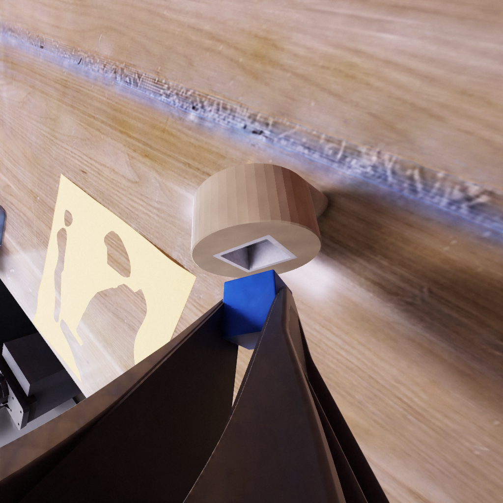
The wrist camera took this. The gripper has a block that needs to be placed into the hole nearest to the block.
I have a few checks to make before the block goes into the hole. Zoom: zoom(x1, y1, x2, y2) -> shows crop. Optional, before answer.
zoom(160, 200, 330, 370)
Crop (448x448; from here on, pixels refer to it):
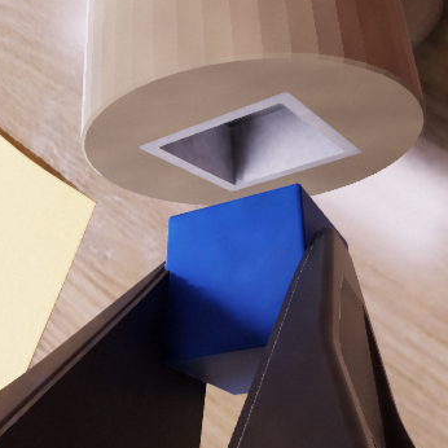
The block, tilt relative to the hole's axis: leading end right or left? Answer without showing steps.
Right
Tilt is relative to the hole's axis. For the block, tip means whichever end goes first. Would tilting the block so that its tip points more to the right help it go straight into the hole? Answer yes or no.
no
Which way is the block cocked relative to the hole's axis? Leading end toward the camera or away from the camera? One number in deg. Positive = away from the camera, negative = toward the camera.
10
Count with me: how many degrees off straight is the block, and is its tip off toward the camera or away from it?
10 degrees, away from the camera.
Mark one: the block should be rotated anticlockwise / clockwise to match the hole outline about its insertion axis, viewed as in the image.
anticlockwise
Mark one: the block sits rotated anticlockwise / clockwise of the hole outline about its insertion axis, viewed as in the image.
clockwise
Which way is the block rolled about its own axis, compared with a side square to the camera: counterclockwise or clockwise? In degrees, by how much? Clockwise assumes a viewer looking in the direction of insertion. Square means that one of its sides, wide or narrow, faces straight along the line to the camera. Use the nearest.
Counterclockwise, 24°
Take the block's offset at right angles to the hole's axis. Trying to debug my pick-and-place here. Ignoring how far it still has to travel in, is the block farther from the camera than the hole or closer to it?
Closer
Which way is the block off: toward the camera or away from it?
Toward the camera, 5.0 mm.
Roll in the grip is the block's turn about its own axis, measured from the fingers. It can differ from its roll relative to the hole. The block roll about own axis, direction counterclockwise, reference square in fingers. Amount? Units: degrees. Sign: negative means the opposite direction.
3
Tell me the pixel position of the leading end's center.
[261, 229]
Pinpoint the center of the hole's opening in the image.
[254, 149]
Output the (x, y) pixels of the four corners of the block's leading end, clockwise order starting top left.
[167, 215], [299, 180], [348, 241], [231, 267]
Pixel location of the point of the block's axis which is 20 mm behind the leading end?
[265, 338]
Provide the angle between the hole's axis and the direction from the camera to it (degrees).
66°
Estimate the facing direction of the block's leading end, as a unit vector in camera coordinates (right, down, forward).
[-0.02, -0.81, 0.59]
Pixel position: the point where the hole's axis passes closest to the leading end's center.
[262, 236]
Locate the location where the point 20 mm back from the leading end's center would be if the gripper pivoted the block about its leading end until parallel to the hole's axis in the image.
[271, 342]
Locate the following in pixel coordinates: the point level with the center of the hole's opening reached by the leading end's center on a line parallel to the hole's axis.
[253, 139]
